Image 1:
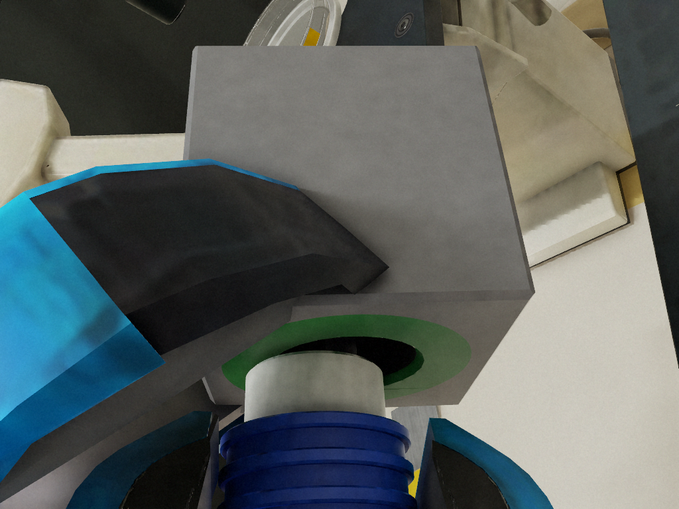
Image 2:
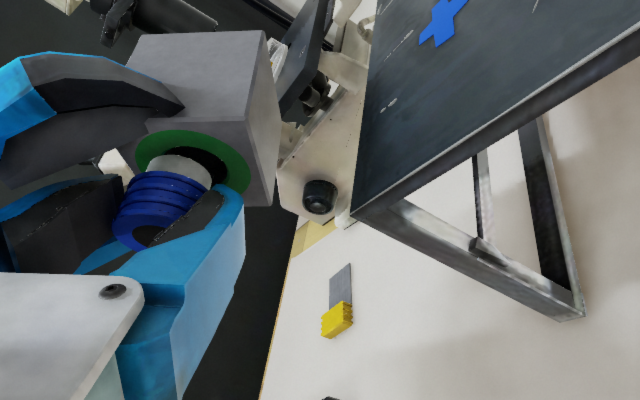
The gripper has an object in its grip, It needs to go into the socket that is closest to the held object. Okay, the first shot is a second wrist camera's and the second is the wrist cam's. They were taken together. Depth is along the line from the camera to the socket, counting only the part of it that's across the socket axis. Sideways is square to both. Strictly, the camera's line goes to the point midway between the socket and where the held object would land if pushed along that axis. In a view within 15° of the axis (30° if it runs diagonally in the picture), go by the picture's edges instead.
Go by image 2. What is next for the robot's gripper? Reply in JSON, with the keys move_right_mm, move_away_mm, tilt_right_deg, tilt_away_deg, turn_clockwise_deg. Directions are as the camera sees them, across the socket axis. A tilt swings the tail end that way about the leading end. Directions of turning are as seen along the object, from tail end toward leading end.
{"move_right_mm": 5.8, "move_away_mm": -5.1, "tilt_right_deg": 2, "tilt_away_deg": 0, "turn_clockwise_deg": 0}

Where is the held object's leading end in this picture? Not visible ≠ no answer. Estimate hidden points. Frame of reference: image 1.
(314, 375)

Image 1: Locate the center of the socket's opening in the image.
(346, 365)

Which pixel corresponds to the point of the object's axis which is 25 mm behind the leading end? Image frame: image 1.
(316, 485)

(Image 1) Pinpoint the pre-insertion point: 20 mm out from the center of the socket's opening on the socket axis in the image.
(352, 452)

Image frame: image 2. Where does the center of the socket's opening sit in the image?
(194, 169)

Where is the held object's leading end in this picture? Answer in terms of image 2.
(180, 174)

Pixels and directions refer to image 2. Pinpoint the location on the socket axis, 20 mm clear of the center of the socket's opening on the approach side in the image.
(185, 201)

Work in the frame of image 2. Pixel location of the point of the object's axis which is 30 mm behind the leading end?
(164, 222)

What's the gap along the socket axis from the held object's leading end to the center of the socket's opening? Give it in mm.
1 mm

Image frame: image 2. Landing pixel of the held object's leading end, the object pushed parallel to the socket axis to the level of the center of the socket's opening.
(181, 172)

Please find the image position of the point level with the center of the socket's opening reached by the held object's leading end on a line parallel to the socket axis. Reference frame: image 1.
(314, 370)
